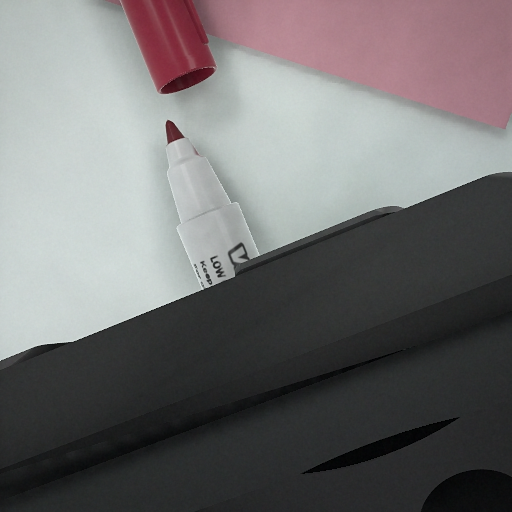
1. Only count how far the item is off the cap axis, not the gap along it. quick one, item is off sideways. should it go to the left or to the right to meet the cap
to the right
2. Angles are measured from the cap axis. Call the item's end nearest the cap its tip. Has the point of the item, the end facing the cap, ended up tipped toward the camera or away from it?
Away from it
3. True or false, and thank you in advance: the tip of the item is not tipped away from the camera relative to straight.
False
